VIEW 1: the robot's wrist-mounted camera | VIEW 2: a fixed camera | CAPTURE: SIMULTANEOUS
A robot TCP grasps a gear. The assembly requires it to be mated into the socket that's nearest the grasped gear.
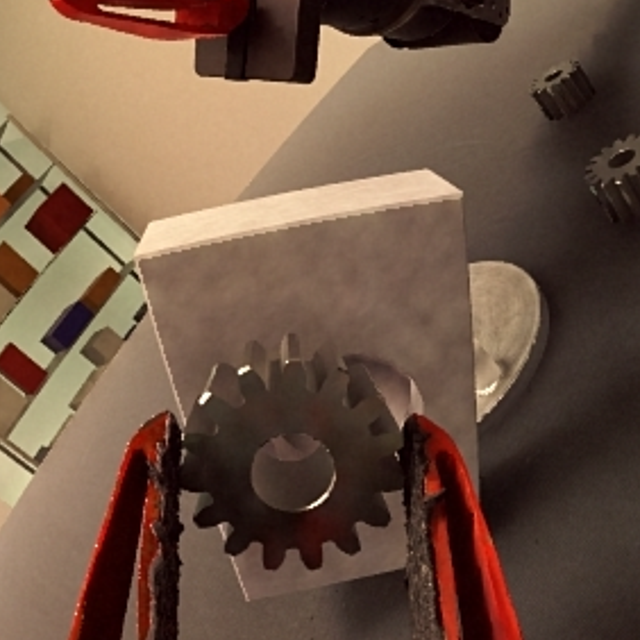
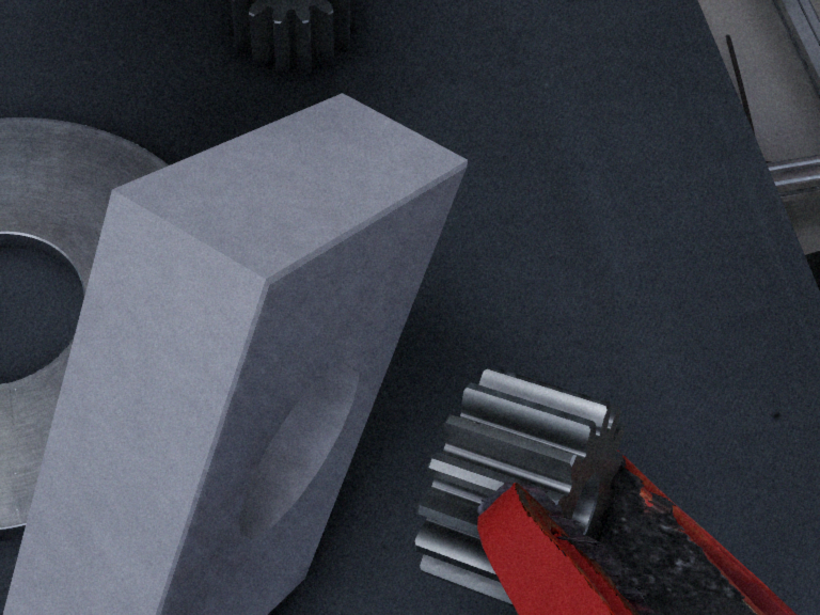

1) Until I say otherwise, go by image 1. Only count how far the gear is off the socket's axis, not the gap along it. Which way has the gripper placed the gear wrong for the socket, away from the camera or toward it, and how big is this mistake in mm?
Toward the camera, 28 mm.
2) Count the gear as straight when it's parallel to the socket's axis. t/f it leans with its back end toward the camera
true
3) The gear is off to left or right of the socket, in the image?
Left
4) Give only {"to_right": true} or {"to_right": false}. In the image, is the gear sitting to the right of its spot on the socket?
{"to_right": false}
